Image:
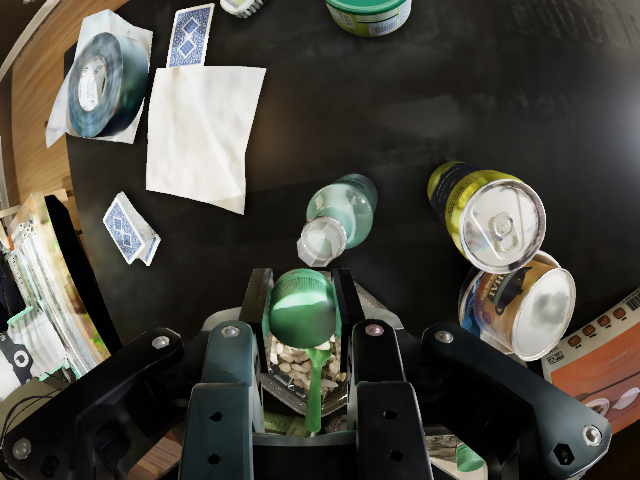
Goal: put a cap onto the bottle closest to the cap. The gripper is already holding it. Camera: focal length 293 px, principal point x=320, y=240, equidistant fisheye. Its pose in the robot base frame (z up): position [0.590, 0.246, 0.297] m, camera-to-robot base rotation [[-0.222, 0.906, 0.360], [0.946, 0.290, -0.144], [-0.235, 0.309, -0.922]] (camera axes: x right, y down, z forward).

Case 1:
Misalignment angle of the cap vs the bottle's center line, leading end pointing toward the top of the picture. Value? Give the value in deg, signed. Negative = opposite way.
1.6
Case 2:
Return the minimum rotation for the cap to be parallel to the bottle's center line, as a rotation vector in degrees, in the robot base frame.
[16, 2, 0]
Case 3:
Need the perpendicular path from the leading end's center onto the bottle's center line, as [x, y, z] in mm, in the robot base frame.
[-5.7, -5.2, 0.0]
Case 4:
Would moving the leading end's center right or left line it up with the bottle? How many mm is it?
left, 3.8 mm
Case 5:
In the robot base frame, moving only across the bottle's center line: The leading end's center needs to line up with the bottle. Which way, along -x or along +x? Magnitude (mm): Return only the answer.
-x, 5.7 mm
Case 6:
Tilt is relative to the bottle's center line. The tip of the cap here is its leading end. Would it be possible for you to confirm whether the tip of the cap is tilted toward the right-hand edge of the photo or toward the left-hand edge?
It is tilted toward the left-hand edge.
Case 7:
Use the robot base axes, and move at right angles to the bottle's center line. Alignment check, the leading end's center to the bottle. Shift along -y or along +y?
-y
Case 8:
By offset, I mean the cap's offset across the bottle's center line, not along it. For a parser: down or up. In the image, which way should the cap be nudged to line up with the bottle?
up
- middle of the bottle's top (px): x=315, y=249
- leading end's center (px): x=302, y=295
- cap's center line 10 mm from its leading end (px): x=302, y=309
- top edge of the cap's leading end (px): x=302, y=268
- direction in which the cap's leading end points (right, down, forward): [-0.05, -0.34, 0.94]
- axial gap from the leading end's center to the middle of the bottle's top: 35.9 mm
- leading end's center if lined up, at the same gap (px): x=293, y=279
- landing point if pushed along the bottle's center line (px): x=323, y=262
